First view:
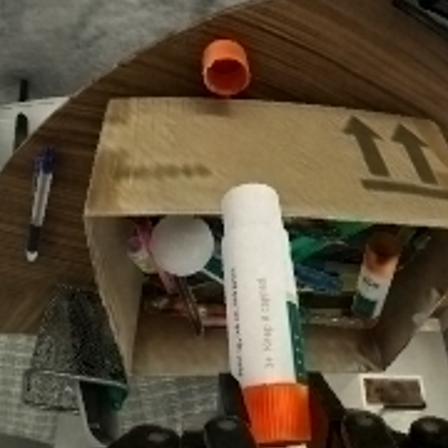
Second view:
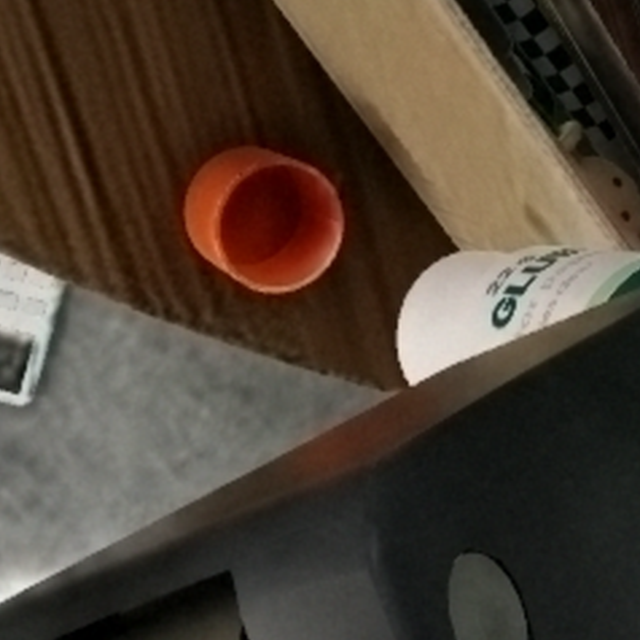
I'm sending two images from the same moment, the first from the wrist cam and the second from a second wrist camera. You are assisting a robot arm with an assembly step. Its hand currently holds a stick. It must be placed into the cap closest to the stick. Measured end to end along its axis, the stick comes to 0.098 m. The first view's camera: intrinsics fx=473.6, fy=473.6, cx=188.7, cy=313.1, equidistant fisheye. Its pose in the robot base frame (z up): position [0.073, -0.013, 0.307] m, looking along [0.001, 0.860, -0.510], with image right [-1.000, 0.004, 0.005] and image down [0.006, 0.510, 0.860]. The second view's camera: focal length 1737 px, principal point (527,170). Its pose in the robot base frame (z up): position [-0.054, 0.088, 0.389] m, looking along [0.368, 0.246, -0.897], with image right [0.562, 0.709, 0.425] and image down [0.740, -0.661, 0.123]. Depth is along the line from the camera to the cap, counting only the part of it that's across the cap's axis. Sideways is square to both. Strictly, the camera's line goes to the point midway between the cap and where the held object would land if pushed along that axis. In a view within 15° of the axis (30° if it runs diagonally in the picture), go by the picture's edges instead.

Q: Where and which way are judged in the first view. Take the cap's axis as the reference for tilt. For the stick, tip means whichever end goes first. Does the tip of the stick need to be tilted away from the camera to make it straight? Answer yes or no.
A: yes
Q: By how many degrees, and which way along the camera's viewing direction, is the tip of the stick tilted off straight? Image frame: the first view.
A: 9° toward the camera
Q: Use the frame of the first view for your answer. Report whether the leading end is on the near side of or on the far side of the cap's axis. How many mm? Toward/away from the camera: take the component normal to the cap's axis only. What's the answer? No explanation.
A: near side, 2.0 mm
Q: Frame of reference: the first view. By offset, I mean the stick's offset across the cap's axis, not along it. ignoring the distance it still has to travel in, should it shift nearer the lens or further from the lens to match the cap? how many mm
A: further from the lens, 2.0 mm
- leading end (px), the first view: (250,200)
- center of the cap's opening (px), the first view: (226,77)
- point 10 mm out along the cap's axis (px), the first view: (228,86)
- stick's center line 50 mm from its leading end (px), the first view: (262,312)
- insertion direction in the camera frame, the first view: [0.00, -0.86, 0.51]
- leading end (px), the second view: (471,334)
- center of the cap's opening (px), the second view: (279,226)
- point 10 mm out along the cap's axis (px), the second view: (295,234)
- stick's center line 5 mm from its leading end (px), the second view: (489,337)
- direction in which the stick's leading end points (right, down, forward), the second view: [-0.51, 0.00, 0.86]
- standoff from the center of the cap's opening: 103.8 mm
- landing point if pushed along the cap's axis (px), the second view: (259,222)
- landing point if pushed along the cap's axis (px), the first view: (232,73)
